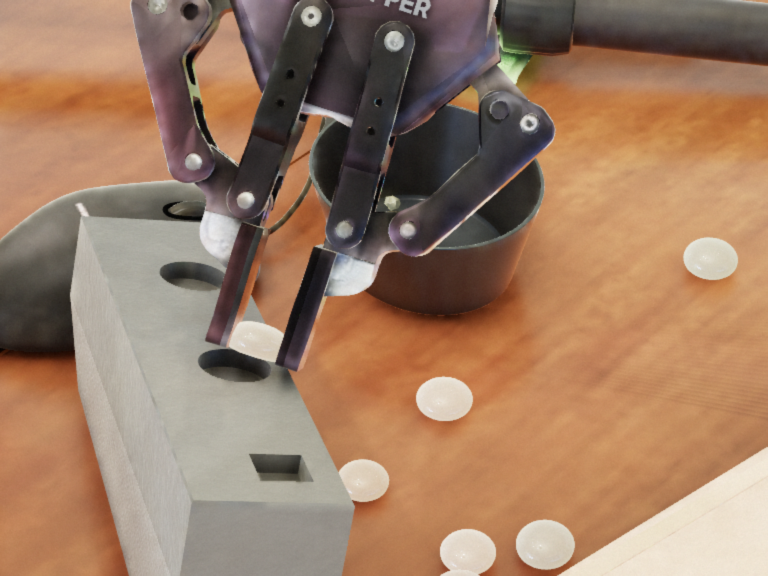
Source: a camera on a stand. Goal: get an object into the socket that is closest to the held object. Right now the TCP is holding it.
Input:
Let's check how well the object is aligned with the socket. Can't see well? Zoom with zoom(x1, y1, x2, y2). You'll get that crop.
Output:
zoom(140, 280, 330, 470)
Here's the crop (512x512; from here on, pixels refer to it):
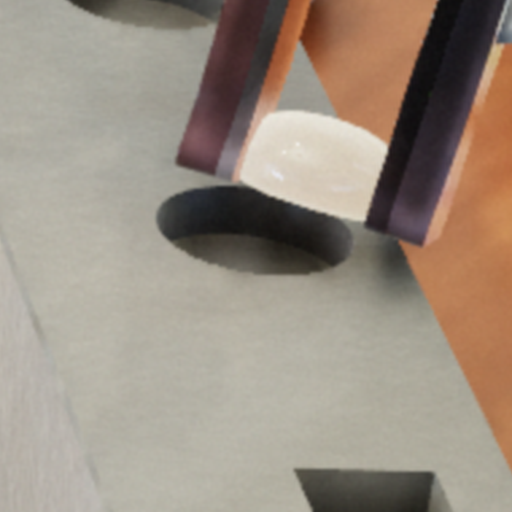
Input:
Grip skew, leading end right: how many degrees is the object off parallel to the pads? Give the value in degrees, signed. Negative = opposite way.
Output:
0
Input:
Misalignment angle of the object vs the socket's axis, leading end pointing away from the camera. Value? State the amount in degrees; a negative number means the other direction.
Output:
-22
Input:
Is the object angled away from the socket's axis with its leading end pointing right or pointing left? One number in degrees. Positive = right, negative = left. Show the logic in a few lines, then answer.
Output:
Leading end at [308, 205]
10 mm back along its center line: [334, 120]
If it were straight, that would be at [321, 125]
The difference has a component of 11.9 px right
At about 8.98 px/mm, that's 11.9 / 8.98 = 1.3 mm
Its tail end leans asin(1.3 / 10) = 7° that way, so its leading end points left
Final answer: -7
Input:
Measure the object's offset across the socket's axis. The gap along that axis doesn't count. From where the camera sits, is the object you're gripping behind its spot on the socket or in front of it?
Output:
In front
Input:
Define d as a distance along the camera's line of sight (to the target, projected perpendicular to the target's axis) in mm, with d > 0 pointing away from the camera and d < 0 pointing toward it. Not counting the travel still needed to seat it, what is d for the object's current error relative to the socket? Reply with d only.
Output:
-2.6
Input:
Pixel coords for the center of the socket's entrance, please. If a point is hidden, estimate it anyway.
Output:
[255, 230]
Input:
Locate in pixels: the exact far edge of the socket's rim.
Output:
[262, 187]
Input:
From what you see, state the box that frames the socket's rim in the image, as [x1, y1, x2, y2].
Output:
[155, 185, 354, 275]
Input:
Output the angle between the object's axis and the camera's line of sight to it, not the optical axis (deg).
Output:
86°
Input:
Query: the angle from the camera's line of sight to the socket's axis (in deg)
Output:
64°
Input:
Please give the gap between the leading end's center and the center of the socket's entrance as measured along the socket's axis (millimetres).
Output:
5.3 mm
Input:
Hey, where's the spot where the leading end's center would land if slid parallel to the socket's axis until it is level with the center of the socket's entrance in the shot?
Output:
[300, 248]
